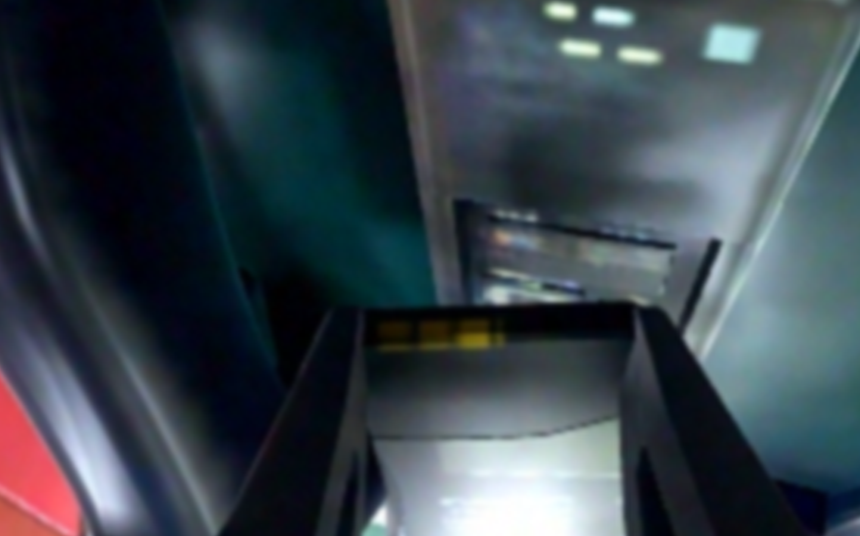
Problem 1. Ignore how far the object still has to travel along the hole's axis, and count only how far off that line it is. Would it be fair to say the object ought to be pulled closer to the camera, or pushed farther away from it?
pushed
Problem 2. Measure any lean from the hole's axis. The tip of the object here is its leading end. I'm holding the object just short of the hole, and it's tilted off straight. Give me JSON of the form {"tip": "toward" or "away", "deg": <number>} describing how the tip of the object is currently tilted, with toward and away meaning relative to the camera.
{"tip": "away", "deg": 12}
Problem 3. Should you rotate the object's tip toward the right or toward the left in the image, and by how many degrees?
Toward the right, 11°
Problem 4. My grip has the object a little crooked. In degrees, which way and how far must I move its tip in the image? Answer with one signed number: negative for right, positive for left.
-11°
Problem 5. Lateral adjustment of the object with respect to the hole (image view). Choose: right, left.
Right
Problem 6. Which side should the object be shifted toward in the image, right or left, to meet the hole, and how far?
Right, 8 mm
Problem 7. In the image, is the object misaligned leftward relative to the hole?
Yes
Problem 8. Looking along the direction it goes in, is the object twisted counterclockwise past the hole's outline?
Yes.
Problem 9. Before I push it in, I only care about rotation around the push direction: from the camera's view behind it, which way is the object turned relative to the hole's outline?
Counterclockwise
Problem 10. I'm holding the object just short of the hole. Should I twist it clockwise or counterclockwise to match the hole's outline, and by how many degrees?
Clockwise, 2 degrees.
